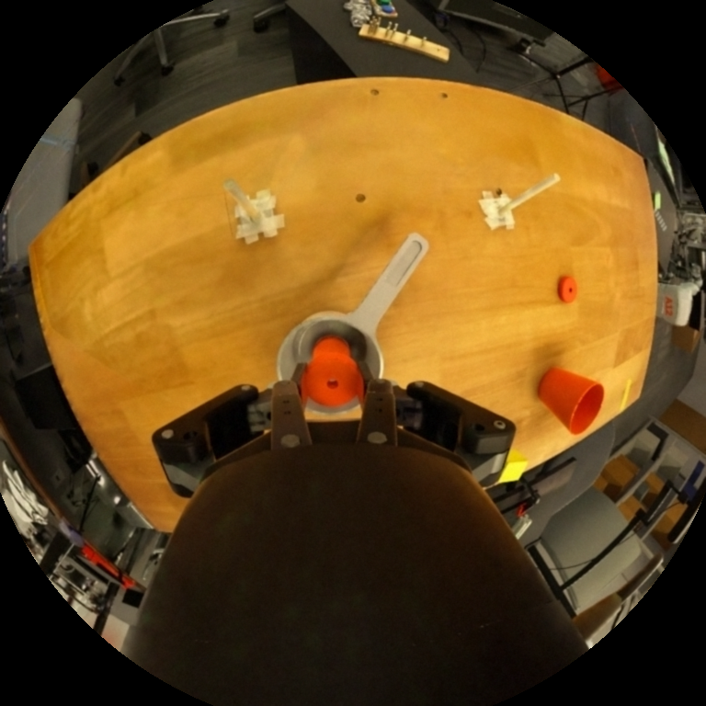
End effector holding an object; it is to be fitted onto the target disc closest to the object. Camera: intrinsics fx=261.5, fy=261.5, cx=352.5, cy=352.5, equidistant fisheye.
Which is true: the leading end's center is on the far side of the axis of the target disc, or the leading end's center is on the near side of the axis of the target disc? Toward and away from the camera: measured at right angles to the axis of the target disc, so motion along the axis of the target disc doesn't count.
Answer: near side

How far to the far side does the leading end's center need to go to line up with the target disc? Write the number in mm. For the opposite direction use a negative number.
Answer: +12
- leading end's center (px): (332, 376)
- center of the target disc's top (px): (331, 355)
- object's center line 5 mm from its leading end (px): (332, 380)
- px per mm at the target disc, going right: 1.0
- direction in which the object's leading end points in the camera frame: [-0.09, -0.43, 0.90]

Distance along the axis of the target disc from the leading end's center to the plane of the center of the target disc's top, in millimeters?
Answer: Unclear from this far: roughly 65 to 91 mm. A closer look would settle it.
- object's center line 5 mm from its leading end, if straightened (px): (332, 379)
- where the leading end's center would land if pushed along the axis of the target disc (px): (330, 343)
